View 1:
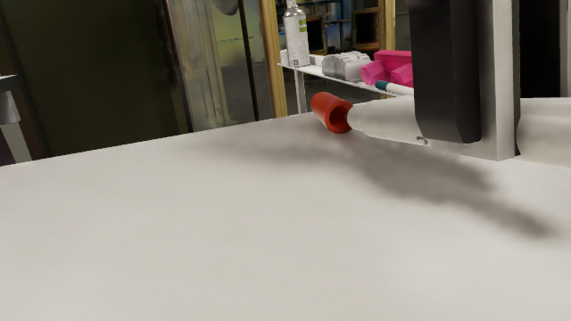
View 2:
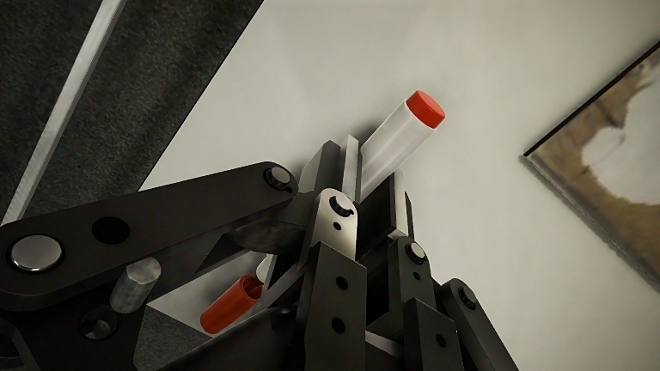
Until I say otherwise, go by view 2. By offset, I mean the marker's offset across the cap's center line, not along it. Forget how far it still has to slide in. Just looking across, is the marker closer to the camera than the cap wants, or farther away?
closer
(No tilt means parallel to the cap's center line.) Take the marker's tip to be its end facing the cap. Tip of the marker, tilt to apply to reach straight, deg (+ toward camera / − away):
12.4°
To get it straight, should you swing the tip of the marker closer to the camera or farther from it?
closer
